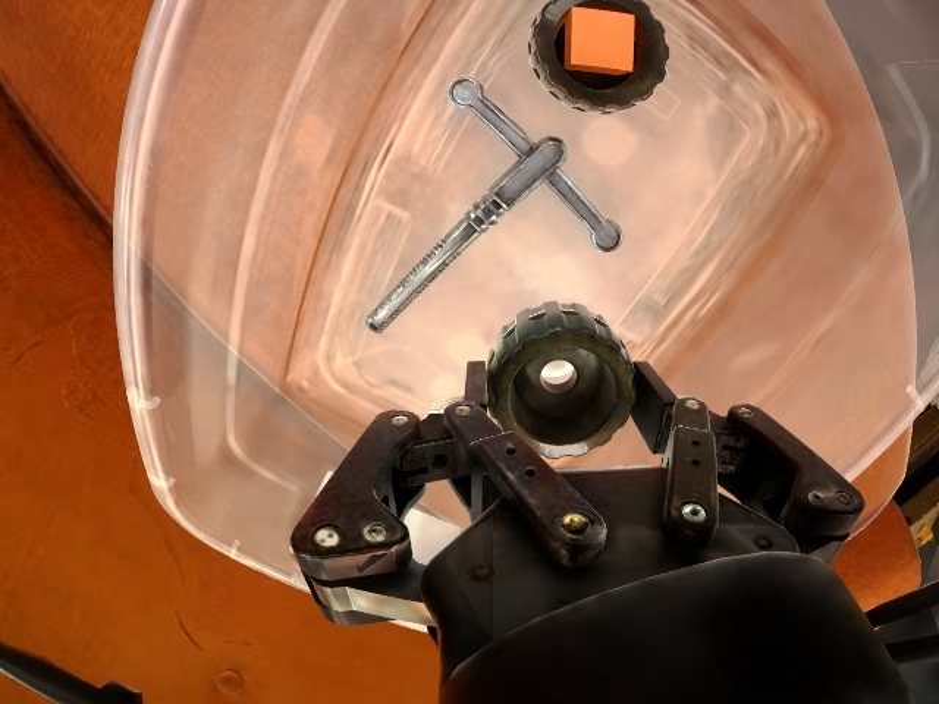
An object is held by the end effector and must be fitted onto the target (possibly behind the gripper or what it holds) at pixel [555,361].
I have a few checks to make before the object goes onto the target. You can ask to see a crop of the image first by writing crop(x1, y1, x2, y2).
crop(450, 250, 670, 470)
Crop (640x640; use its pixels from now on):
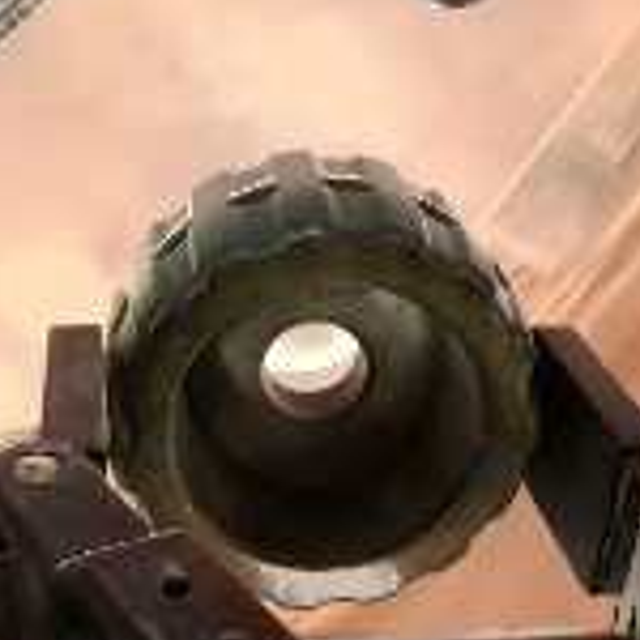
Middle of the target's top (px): (305, 325)
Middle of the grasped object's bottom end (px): (308, 344)
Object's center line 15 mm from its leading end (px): (317, 387)
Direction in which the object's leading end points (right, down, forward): [0.10, -0.37, 0.93]
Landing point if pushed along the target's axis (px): (295, 277)

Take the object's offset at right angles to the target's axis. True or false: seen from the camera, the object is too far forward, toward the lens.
True

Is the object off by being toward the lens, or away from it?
Toward the lens, 9.7 mm.

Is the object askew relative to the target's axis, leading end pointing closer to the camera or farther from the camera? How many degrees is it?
11° farther

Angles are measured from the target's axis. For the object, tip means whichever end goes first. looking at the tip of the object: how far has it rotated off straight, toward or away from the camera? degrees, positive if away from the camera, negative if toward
+11°
